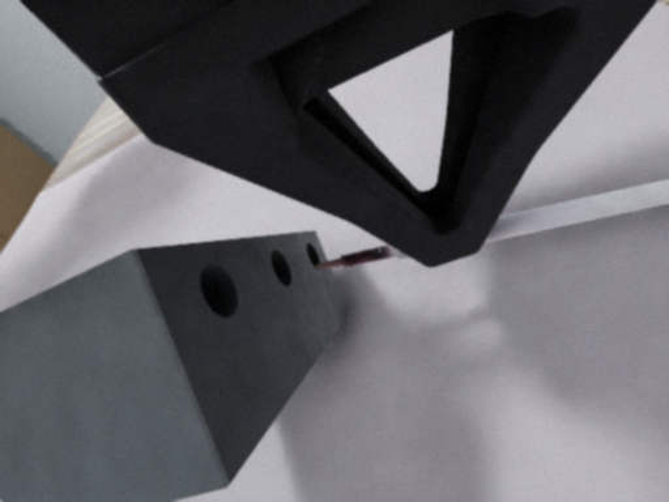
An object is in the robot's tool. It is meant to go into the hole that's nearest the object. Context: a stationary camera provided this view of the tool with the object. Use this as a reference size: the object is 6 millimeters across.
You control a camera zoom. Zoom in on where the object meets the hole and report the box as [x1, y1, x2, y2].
[220, 150, 410, 340]
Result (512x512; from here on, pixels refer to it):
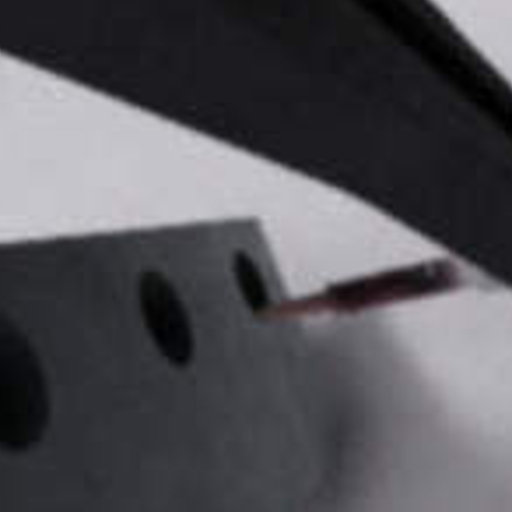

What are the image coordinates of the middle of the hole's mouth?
(167, 317)

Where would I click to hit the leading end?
(256, 316)

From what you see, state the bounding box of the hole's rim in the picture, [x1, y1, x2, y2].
[138, 268, 193, 368]

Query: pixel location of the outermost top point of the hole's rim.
(147, 268)

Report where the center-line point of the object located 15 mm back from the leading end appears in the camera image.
(397, 286)

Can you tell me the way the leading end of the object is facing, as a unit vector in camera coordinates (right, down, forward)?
[-0.97, 0.21, 0.09]

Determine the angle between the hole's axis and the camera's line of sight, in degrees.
67

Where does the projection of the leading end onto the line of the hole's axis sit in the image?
(229, 292)

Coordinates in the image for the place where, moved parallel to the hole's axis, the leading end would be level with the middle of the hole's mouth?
(197, 340)

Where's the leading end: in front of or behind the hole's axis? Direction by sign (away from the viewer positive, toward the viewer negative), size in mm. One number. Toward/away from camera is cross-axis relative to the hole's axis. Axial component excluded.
5.3

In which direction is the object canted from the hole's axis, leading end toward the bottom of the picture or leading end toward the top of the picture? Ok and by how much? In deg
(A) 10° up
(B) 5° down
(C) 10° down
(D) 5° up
A

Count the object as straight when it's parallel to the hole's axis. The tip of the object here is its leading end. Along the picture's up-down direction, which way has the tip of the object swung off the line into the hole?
Upward

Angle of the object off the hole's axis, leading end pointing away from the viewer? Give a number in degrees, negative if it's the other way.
-8

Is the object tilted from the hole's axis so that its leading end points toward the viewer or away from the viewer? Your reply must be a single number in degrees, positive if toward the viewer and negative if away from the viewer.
8

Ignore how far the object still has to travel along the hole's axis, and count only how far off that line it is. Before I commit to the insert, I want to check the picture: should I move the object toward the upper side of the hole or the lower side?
Move it toward the upper side in the picture.
